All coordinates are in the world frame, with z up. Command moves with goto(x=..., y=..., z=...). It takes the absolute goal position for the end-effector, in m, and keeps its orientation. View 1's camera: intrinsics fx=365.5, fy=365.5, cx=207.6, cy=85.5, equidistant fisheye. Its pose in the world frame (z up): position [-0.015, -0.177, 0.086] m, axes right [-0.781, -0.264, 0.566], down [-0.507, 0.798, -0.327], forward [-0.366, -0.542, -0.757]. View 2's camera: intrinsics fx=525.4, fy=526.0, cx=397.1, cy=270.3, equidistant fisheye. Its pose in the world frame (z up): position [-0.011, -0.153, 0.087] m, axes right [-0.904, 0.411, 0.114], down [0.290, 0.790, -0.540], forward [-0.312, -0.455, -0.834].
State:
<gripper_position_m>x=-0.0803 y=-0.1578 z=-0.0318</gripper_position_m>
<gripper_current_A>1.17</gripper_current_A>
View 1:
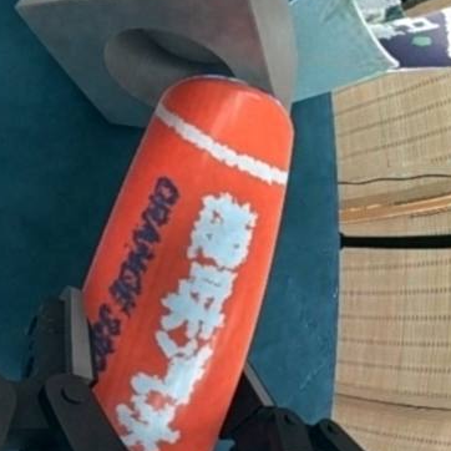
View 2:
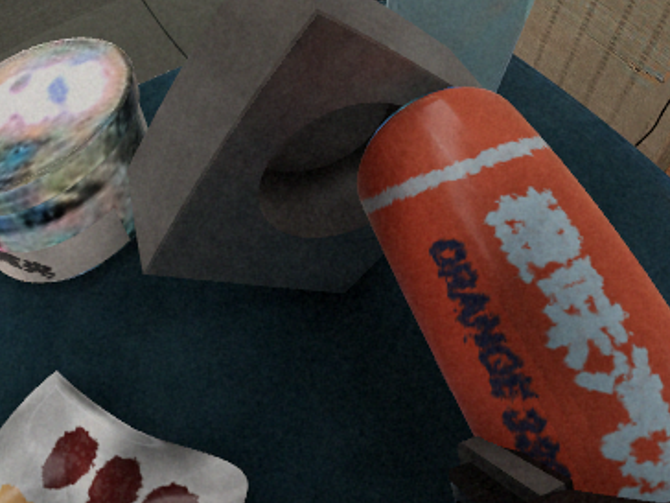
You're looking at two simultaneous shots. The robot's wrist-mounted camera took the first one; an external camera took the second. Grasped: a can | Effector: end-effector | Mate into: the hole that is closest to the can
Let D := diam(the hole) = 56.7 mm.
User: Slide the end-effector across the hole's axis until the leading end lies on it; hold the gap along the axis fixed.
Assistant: goto(x=-0.0541, y=-0.1578, z=-0.0386)
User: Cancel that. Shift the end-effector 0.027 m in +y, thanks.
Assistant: goto(x=-0.0803, y=-0.1308, z=-0.0318)
